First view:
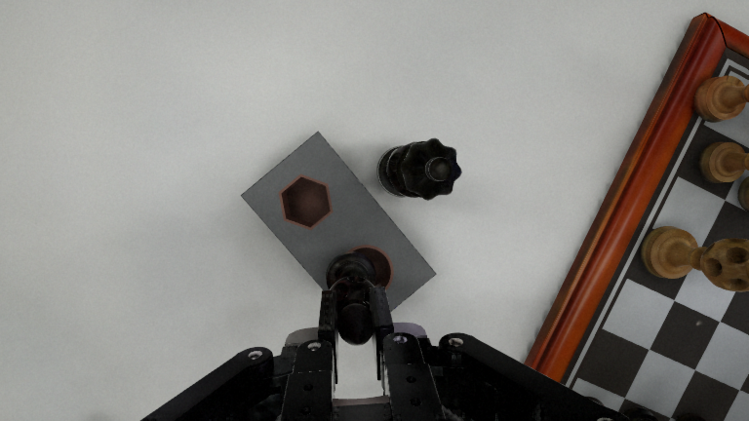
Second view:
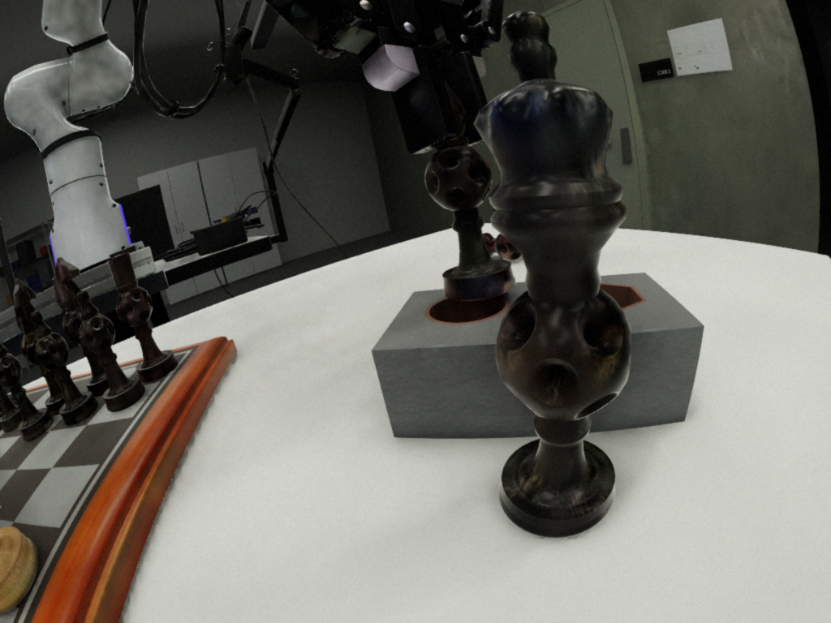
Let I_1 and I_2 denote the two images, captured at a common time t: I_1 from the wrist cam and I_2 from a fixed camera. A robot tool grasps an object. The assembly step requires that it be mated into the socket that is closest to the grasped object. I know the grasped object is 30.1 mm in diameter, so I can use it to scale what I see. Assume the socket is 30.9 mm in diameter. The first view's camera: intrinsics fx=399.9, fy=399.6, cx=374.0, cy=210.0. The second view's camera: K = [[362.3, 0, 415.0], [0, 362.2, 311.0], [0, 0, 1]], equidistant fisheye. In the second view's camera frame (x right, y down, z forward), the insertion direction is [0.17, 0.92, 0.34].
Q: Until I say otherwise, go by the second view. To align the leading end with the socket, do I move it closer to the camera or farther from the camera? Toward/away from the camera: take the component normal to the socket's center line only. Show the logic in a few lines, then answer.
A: The second view: leading end at (480, 289), socket at (467, 306)
The first view: leading end at (351, 275), socket at (365, 272)
Let g be the gap along the axis, d the offset away from the second view's camera, and s the offset to the right in the second view
s ≈ 6.1 mm
In the second view it looks 6.4 mm out along the axis: 0.94 g + 0.35 d - 0.01 s = 6.4
In the first view it looks -8.9 mm across the axis (right is positive): -0.79 d - 0.61 s = -8.9
Solving: g = 4.4 mm, d = 6.6 mm
Answer: Closer
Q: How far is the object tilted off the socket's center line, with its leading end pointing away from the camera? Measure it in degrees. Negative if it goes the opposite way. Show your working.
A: If it were straight, the object would be seen about 72° from end-on
It's seen about 74° from end-on
Its rear end leans 74 - 72 = 2° farther from the camera, so its leading end points closer to the camera
Answer: -2
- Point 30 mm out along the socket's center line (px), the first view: (367, 285)
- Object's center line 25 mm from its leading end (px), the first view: (351, 289)
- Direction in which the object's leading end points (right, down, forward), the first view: [-0.07, -0.14, 0.99]
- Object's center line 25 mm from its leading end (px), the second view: (469, 229)
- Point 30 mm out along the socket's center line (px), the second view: (456, 233)
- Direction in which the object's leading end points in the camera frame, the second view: [0.21, 0.93, 0.30]
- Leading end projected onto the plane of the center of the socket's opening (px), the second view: (481, 299)
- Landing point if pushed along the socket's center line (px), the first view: (351, 273)
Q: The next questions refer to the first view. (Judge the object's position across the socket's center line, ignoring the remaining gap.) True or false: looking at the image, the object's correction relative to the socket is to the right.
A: True
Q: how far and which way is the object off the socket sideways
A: 9.0 mm left
